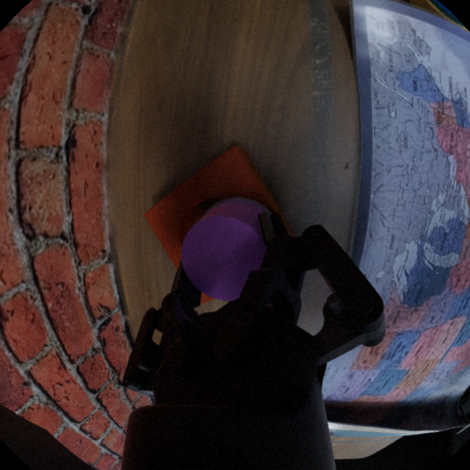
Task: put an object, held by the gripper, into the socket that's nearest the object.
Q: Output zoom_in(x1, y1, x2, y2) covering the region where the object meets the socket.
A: zoom_in(120, 80, 370, 330)
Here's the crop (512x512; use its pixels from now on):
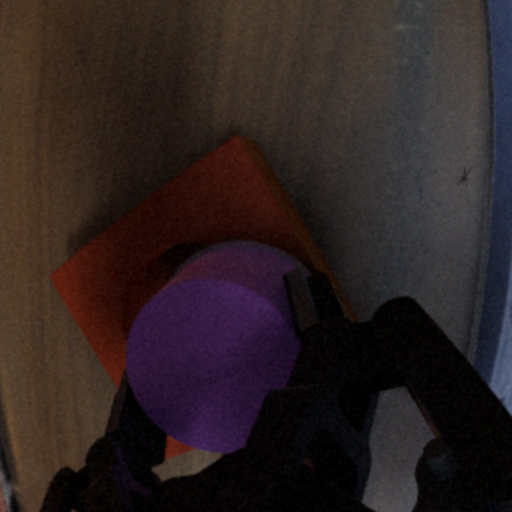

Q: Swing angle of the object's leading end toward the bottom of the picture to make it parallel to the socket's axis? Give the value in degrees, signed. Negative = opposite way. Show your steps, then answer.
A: Leading end at (242, 328)
50 mm back along its center line: (212, 369)
If it were straight, that would be at (201, 378)
The difference has a component of 10.5 px toward the top of the picture
At about 2.76 px/mm, that's 10.5 / 2.76 = 3.8 mm
Its rear end leans asin(3.8 / 50) = 4° that way, so its leading end points toward the bottom of the picture
=> -4

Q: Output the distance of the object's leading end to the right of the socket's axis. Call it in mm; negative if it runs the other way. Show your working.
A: Leading end at (242, 328), socket at (194, 327)
Gap along the axis ≈ 5.3 mm
Pushed straight in, it lands at (246, 324)
Its miss has a component of 51.9 px to the right
Scale that way ≈ 2.12 px/mm
Offset = 51.9 / 2.12 = 24.5 mm
=> 24.5

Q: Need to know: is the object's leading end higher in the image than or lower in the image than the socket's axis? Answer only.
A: higher

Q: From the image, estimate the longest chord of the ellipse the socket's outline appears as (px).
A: 169 px

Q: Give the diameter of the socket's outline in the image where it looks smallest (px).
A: 147 px

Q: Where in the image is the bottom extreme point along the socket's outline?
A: (197, 402)

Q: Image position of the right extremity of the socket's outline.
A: (278, 336)

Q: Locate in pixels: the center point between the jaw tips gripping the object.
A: (221, 338)

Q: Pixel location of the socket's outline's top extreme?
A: (192, 242)

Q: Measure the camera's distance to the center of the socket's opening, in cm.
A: 20.2 cm

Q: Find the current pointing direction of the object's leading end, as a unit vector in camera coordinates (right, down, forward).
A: [0.21, -0.24, 0.95]

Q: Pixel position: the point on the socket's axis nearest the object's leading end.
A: (190, 331)
